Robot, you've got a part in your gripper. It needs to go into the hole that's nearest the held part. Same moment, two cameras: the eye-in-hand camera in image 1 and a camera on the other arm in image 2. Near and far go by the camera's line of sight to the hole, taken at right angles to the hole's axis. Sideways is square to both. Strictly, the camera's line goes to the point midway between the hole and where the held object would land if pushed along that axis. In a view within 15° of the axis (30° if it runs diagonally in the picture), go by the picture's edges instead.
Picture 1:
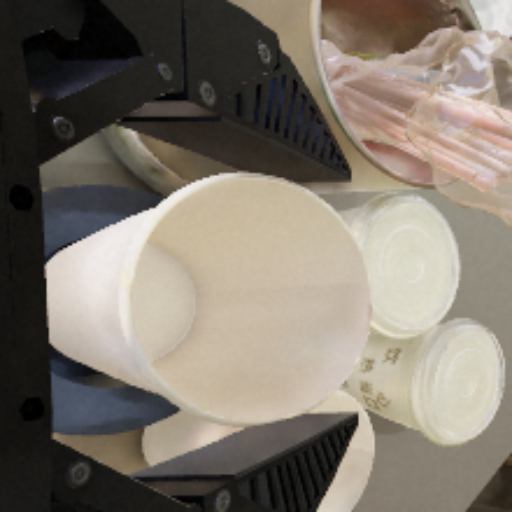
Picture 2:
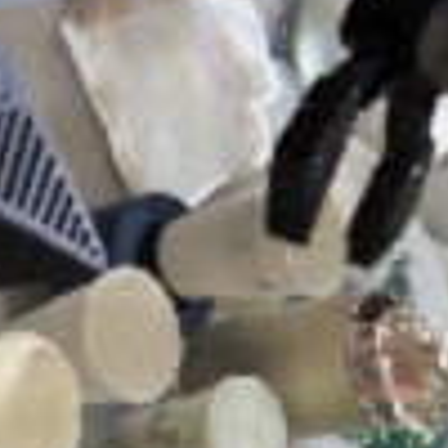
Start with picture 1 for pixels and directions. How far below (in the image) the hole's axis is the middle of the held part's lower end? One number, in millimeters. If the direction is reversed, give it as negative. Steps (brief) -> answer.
Leading end at (119, 302), hole at (121, 311)
Gap along the axis ≈ 8.2 mm
Pushed straight in, it lands at (109, 301)
Its miss has a component of 8.6 px toward the top of the picture
Scale that way ≈ 2.46 px/mm
Offset = 8.6 / 2.46 = 3.5 mm
Answer: -3.5
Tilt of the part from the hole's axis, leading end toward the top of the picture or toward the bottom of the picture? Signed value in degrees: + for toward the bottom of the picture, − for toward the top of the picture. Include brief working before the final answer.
Leading end at (119, 302)
50 mm back along its center line: (187, 301)
If it were straight, that would be at (187, 311)
The difference has a component of 9.5 px toward the top of the picture
At about 2.8 px/mm, that's 9.5 / 2.8 = 3.4 mm
Its tail end leans asin(3.4 / 50) = 4° that way, so its leading end points toward the bottom of the picture
Answer: 4
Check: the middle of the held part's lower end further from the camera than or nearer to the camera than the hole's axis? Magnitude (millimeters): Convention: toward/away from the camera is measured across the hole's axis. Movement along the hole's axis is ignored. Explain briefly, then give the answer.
Picture 1: leading end at (119, 302), hole at (121, 311)
Picture 2: leading end at (182, 259), hole at (168, 266)
Let g be the gap along the axis, d the offset away from picture 1's camera, and s the offset downward in picture 1
s ≈ -3.5 mm
In picture 1 it looks -1.5 mm out along the axis: 0.39 g + 0.92 d + 0.01 s = -1.5
In picture 2 it looks 9.8 mm out along the axis: 0.77 g - 0.3 d - 0.57 s = 9.8
Solving: g = 8.2 mm, d = -5.1 mm
Answer: nearer, 5.1 mm
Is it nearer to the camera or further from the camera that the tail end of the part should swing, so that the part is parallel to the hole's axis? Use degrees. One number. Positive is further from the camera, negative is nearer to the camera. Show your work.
If it were straight, the part would be seen about 22° from end-on
It's seen about 22° from end-on
Its tail end leans 22 - 22 = 0°
Answer: 0
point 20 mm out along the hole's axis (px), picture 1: (146, 315)
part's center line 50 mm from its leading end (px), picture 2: (246, 245)
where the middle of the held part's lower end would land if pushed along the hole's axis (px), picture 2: (172, 261)
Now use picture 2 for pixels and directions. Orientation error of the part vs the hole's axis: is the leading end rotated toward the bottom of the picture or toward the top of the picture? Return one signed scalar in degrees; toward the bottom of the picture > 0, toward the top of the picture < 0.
-1
